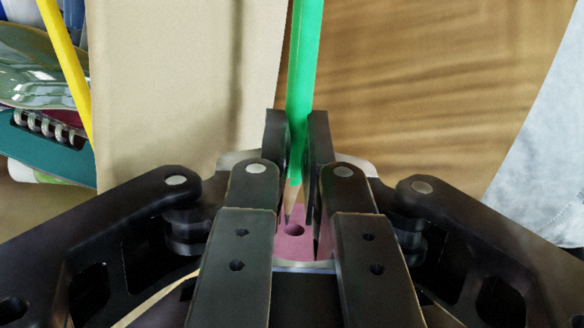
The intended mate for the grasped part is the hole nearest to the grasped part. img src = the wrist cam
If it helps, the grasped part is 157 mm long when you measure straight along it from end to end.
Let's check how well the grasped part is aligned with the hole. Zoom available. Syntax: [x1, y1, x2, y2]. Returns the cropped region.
[220, 160, 320, 260]
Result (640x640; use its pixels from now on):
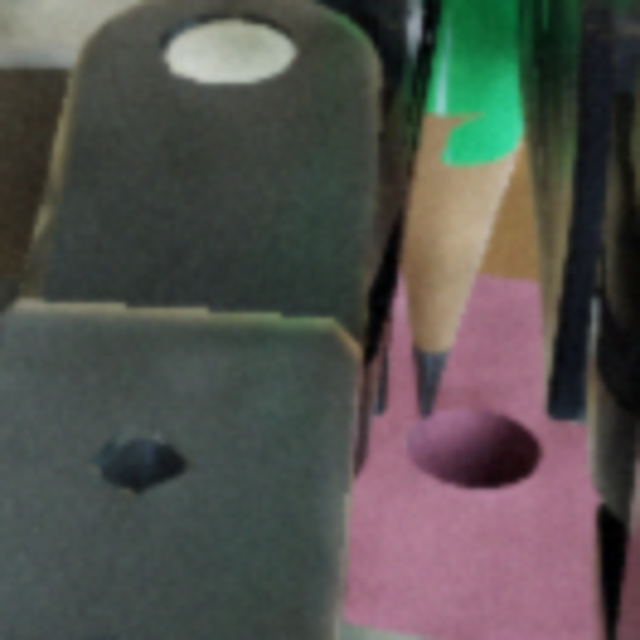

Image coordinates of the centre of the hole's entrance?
(473, 447)

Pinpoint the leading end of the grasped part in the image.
(424, 416)

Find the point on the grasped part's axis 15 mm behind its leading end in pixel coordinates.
(443, 217)

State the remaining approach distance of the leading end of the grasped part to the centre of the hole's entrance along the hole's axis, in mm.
2.0 mm

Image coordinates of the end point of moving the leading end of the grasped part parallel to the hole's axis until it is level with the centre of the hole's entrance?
(422, 443)

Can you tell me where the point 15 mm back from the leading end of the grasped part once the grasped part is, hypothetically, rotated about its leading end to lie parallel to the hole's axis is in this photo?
(441, 202)

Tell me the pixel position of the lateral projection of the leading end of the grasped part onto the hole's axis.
(475, 420)

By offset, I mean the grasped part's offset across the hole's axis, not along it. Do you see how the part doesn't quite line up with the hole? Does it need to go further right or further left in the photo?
It needs to go further right.

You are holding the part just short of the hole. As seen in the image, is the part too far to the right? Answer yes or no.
No

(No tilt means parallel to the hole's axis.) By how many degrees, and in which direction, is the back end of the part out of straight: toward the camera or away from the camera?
5.8°, toward the camera
